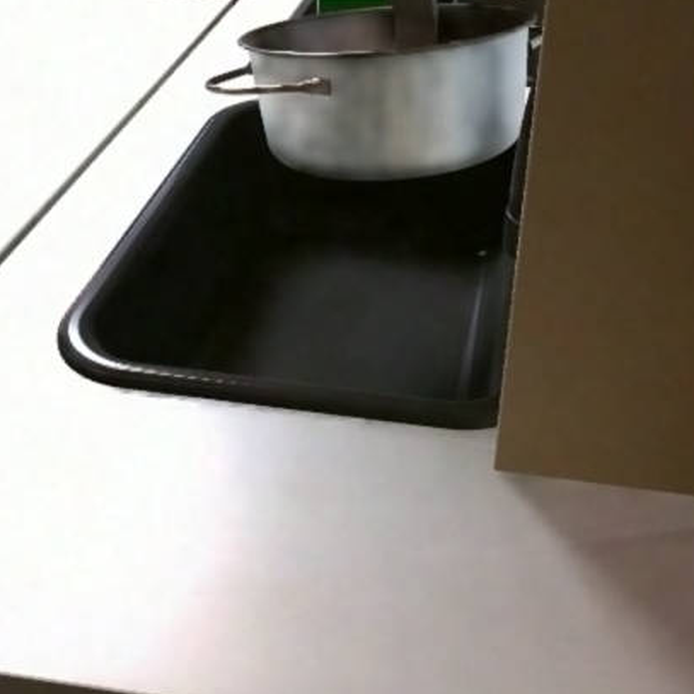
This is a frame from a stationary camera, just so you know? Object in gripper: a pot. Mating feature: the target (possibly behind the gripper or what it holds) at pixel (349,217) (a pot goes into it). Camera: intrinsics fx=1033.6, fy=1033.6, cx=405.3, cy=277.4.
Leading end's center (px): (397, 151)
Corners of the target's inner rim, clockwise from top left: (239, 97), (545, 126), (526, 409), (58, 353)
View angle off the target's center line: 60 degrees
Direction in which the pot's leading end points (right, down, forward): [0.08, 0.92, 0.37]
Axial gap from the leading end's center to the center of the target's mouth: 26 mm
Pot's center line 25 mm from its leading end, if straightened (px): (399, 96)
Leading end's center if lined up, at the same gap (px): (350, 162)
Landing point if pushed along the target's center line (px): (395, 205)
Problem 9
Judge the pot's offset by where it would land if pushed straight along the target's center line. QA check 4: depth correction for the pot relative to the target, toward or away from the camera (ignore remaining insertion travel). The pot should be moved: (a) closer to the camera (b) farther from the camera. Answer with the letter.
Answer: a
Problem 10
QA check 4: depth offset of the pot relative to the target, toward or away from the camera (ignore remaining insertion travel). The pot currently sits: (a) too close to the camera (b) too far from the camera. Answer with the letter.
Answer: b
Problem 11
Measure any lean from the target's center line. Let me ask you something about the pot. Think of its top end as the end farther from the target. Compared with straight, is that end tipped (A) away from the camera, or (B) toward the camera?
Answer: A
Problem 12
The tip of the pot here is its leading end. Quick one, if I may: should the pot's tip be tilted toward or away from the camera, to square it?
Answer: Away
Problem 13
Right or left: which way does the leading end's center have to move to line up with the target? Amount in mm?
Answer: 20 mm left
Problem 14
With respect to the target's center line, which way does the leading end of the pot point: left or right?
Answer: Right
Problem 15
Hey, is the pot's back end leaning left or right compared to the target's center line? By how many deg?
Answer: 6 degrees left
